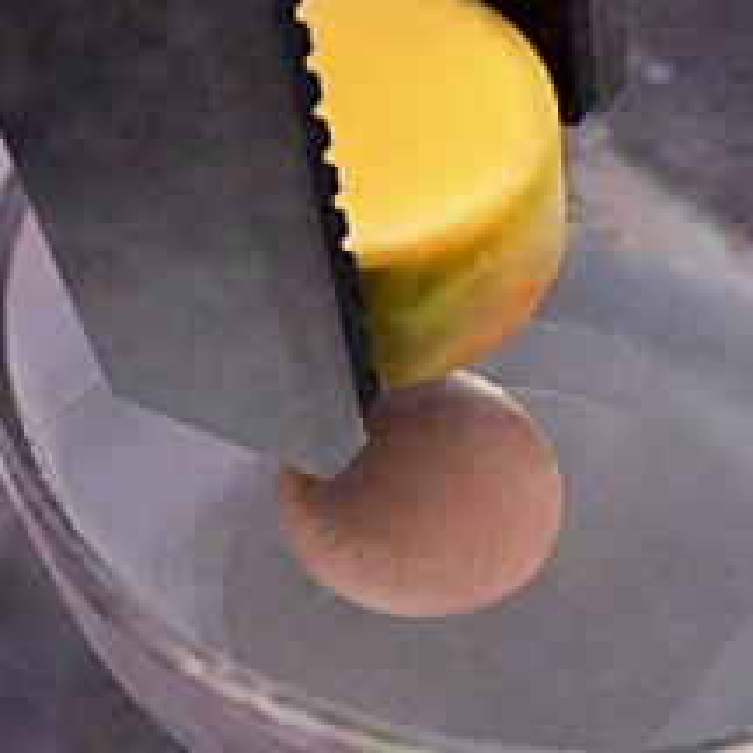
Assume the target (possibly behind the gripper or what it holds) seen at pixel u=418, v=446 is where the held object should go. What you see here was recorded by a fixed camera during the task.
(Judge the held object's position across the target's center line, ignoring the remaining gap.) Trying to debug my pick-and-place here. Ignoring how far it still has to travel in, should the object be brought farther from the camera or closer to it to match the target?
Closer
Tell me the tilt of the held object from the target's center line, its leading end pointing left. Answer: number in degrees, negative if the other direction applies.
-4
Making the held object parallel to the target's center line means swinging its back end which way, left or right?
right
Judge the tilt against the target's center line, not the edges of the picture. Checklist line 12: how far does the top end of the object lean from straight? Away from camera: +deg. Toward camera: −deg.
2°
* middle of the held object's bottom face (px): [367, 240]
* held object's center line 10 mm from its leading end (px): [359, 150]
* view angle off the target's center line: 36 degrees
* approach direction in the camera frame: [0.00, 0.59, 0.81]
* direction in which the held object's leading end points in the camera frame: [0.07, 0.62, 0.78]
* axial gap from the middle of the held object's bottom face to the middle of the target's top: 22.7 mm
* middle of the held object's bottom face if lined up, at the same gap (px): [425, 274]
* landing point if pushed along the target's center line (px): [366, 412]
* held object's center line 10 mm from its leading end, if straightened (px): [368, 153]
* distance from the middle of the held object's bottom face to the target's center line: 5.8 mm
